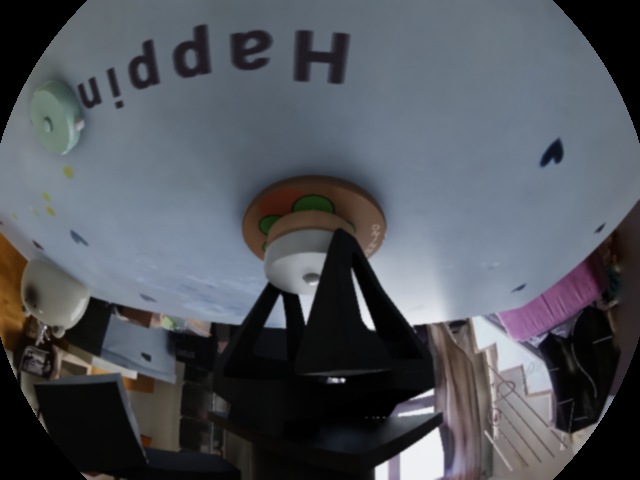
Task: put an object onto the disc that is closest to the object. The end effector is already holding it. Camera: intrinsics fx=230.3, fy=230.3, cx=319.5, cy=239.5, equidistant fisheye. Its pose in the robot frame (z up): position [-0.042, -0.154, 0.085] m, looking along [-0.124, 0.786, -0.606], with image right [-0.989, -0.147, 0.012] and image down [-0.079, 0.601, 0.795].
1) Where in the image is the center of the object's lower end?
x=311, y=255

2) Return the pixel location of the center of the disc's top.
x=311, y=257

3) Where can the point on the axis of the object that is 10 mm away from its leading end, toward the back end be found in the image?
x=312, y=270

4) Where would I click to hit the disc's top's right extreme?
x=356, y=257

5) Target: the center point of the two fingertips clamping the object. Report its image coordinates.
x=311, y=255

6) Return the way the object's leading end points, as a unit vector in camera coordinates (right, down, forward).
[-0.03, -0.80, 0.59]

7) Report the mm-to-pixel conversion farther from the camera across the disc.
0.9

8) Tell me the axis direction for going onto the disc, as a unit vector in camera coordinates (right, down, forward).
[-0.01, -0.80, 0.61]

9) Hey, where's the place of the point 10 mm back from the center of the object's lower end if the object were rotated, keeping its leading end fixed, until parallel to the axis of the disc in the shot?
x=311, y=269

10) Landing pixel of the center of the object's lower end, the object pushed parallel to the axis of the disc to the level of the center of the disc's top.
x=311, y=254

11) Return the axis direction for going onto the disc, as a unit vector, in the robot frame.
[0.00, 0.00, -1.00]

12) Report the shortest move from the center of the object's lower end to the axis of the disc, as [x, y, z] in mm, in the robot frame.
[0.0, 2.5, 0.0]

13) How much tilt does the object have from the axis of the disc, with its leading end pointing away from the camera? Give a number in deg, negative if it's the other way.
-1

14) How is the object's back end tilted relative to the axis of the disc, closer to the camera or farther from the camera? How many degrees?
1° farther

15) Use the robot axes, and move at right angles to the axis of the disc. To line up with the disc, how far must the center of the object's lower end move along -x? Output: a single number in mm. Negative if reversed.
0.0

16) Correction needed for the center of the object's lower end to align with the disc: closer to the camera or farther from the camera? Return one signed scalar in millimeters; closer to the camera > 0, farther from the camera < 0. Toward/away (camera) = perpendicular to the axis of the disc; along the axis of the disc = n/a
-2.4
